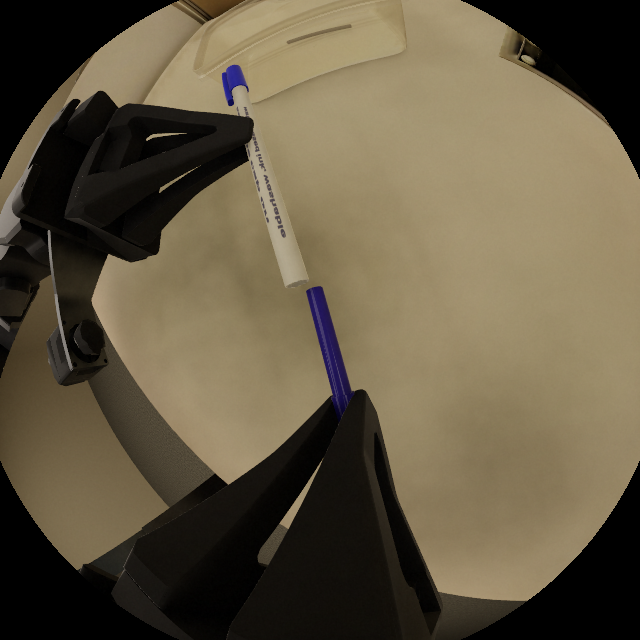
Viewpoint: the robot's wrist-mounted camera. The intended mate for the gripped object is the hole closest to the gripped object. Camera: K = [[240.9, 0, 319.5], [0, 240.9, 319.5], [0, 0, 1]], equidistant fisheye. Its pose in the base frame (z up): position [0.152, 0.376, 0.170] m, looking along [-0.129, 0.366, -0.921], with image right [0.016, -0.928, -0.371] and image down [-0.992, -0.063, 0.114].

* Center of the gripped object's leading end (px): [314, 289]
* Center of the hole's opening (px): [297, 283]
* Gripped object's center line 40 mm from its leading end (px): [345, 404]
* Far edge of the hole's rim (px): [298, 285]
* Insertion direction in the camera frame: [-0.31, -0.95, 0.04]
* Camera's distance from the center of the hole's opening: 7.9 cm
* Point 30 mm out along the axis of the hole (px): [325, 371]
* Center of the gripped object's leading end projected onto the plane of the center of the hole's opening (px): [311, 282]
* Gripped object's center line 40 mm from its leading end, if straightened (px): [349, 398]
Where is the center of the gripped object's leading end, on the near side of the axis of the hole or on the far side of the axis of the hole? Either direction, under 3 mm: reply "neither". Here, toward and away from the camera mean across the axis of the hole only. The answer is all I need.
Far side
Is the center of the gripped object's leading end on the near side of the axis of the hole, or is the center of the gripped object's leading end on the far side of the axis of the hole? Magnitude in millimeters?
Far side, 4.8 mm
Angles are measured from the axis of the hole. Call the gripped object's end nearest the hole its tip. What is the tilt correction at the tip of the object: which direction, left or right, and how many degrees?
Left, 3.0°
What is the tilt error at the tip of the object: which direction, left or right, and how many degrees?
Right, 3.0°
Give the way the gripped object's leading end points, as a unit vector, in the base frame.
[0.91, 0.36, -0.18]
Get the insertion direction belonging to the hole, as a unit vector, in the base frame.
[0.93, 0.36, -0.03]
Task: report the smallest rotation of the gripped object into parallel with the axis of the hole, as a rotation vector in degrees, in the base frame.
[3, -8, 0]
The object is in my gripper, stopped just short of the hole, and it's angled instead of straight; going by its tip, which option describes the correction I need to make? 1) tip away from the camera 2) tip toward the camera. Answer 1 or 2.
2
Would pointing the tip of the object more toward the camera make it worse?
No
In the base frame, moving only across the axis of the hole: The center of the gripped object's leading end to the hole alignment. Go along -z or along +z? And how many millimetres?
+z, 6.3 mm
